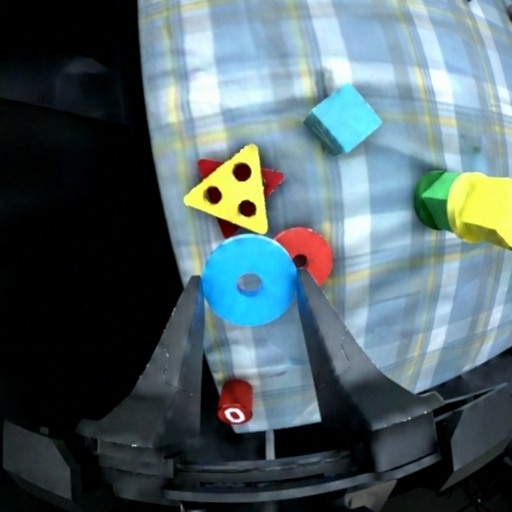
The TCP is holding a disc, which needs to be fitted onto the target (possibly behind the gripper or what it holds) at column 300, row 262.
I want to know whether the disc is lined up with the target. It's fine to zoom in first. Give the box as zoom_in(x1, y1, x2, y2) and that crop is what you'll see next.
zoom_in(90, 140, 370, 420)
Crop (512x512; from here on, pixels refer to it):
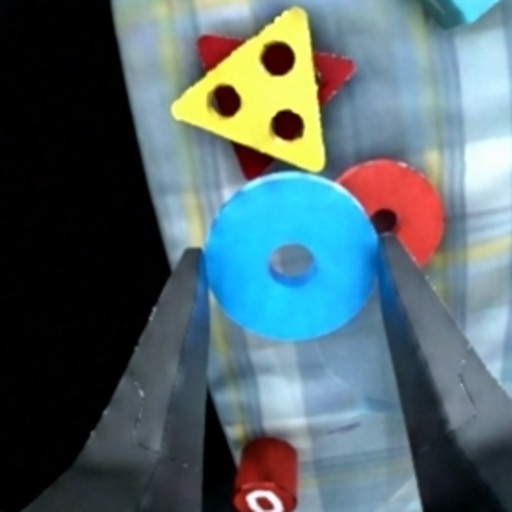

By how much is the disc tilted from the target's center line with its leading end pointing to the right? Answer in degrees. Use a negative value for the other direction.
-3.5

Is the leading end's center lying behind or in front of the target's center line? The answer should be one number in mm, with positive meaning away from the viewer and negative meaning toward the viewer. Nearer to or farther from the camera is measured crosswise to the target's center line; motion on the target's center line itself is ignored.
-12.1

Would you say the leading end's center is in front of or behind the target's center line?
in front

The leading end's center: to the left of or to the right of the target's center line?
left

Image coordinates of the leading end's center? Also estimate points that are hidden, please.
[291, 254]

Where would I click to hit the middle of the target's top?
[384, 224]

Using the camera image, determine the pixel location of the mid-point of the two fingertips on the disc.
[286, 251]

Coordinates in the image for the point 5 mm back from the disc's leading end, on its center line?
[291, 261]

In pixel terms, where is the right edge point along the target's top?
[443, 211]

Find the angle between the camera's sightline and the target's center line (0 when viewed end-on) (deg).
19.8°

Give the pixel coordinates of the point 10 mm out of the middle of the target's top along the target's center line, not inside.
[388, 233]

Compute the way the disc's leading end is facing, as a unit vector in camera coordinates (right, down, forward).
[-0.05, -0.28, 0.96]

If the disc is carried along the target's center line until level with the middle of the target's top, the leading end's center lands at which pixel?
[296, 209]

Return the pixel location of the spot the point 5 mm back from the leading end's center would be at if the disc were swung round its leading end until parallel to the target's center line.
[290, 261]
